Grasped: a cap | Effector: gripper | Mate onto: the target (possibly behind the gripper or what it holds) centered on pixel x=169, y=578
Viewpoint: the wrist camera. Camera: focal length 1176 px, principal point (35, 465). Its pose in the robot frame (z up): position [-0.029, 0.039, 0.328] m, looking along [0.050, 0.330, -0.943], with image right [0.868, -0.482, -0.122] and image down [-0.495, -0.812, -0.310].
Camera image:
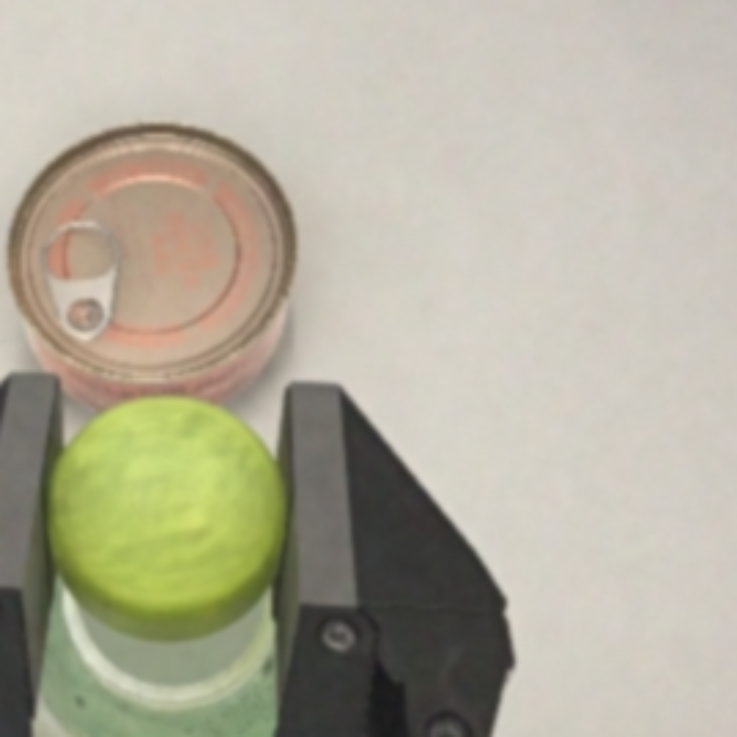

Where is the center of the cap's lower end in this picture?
(166, 530)
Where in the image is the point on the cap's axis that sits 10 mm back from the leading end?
(164, 503)
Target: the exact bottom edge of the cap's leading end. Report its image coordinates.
(170, 643)
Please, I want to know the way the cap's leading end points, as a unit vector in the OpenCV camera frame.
[0.11, 0.39, 0.91]
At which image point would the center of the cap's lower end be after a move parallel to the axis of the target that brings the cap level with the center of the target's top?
(166, 534)
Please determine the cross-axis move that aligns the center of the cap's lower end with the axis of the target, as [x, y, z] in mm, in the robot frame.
[-2.7, -5.4, 0.0]
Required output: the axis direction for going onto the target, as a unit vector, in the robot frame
[0.00, 0.00, -1.00]
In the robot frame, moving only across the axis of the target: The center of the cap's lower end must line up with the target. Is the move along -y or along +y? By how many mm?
-y, 5.4 mm
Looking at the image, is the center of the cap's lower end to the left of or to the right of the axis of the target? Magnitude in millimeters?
left, 0.2 mm
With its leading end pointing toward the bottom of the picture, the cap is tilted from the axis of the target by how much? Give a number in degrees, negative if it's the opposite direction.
4.8
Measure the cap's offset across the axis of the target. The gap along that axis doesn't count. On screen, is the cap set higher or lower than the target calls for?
higher
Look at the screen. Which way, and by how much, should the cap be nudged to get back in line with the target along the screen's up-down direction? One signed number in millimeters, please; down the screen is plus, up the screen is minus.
+6.0 mm
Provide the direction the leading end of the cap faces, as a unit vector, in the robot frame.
[-0.05, -0.07, -1.00]
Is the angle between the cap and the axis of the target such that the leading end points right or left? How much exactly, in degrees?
left, 0.4°
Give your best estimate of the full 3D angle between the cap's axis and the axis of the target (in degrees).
4.8°
